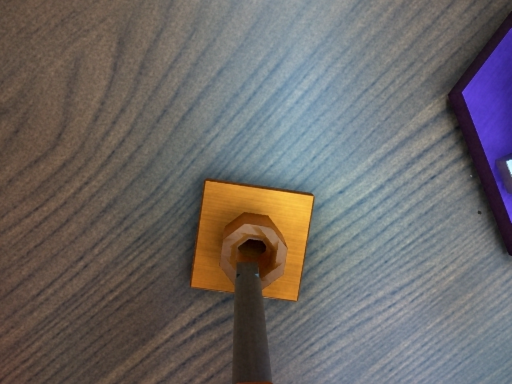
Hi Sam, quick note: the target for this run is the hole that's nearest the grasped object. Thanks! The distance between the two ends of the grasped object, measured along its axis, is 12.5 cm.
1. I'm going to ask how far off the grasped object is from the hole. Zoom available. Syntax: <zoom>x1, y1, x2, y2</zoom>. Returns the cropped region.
<zoom>180, 190, 290, 300</zoom>
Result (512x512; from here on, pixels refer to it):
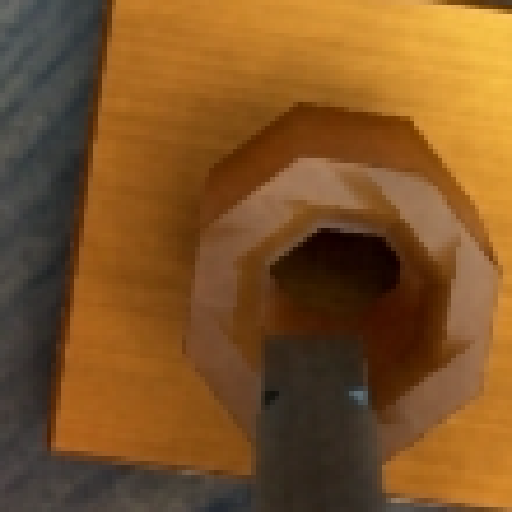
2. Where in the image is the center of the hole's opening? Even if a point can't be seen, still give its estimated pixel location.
(341, 312)
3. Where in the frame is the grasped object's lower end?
(313, 370)
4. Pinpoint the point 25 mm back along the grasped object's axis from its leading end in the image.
(318, 486)
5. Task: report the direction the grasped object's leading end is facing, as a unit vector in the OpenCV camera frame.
[-0.03, -0.19, 0.98]
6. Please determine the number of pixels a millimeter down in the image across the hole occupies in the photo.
11.5
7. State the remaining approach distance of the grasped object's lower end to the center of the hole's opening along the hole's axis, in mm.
Hard to tell from nearly end-on: probably 3 to 25 mm. A look from the side would help.
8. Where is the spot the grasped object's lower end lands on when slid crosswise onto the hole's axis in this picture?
(344, 343)
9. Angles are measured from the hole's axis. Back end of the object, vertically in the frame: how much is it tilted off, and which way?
4°, down
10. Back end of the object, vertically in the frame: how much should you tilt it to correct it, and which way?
4°, up
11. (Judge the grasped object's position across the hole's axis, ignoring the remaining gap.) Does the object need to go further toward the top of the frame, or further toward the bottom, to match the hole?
Further toward the top
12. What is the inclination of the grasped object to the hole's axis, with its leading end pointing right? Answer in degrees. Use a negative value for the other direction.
0
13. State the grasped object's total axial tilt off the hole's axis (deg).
4°
